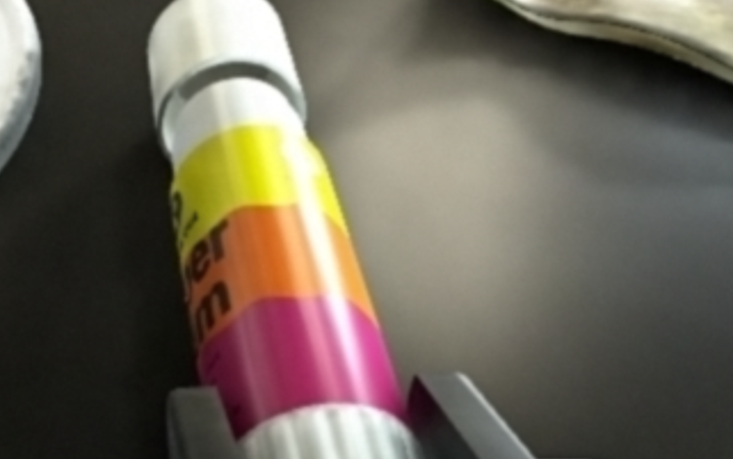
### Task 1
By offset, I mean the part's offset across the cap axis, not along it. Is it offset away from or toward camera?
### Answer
Toward
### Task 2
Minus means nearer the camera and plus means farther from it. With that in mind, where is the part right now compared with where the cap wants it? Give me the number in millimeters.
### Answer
-2 mm
